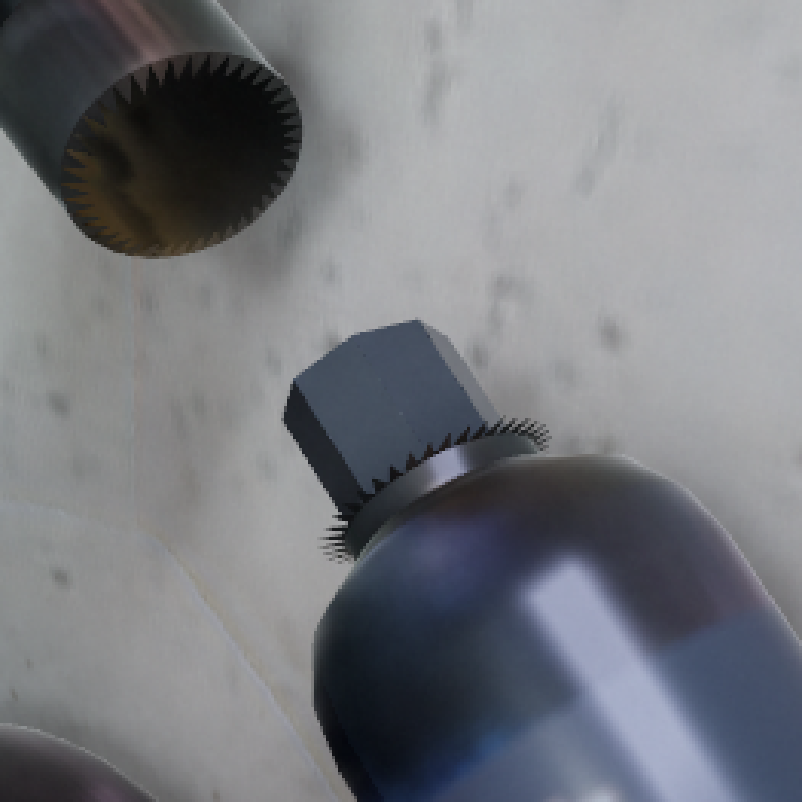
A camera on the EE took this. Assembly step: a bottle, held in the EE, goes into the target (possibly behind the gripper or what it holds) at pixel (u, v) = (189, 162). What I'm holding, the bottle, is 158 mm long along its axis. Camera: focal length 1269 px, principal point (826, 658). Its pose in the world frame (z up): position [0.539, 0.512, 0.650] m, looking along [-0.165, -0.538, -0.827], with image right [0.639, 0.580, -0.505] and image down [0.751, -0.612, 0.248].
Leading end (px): (366, 377)
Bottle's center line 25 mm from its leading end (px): (481, 558)
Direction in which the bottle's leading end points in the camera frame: [-0.55, -0.83, 0.08]
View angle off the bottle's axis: 65 deg
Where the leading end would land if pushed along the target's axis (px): (191, 160)
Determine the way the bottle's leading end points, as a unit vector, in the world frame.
[-0.99, 0.15, 0.00]
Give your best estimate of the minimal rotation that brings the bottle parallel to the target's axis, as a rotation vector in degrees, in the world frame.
[0, 0, 8]
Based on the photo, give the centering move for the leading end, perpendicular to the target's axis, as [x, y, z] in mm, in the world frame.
[0.0, -0.2, 0.1]
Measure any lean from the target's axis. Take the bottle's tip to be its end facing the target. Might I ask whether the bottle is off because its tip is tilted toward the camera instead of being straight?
Yes
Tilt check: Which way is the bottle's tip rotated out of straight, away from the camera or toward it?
The tip is rotated 6° toward the camera.
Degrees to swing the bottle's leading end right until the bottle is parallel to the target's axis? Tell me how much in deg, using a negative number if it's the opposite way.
-6
